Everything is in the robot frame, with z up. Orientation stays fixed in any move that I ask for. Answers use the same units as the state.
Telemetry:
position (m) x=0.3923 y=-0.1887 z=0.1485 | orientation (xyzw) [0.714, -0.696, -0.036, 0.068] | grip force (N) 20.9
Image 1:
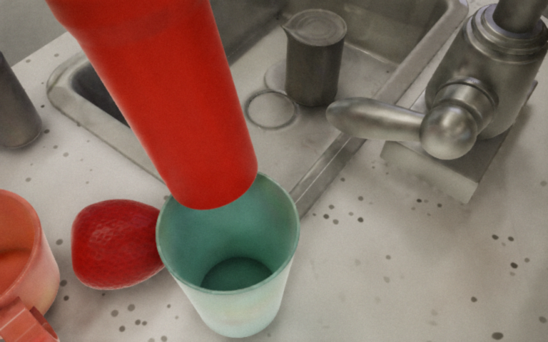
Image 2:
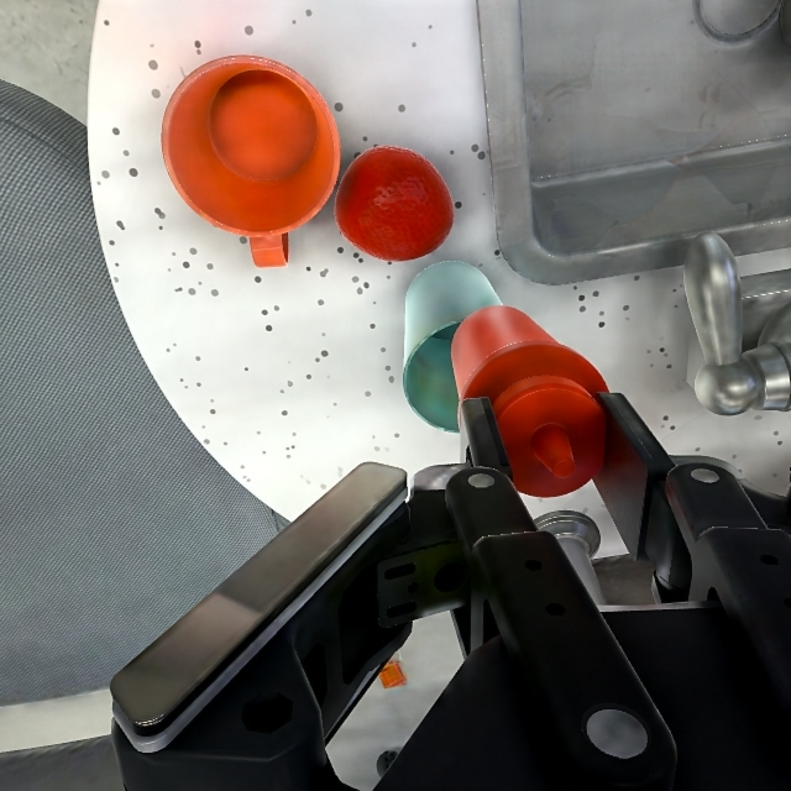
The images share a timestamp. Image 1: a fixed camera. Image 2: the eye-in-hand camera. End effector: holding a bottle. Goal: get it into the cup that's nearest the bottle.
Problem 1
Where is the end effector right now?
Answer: x=0.3923 y=-0.1887 z=0.1485
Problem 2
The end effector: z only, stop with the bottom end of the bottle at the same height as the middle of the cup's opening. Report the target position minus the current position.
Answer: x=0.0000 y=0.0000 z=-0.0055
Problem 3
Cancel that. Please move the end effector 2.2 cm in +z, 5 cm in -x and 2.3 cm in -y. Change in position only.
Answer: x=-0.0500 y=-0.0230 z=0.0220
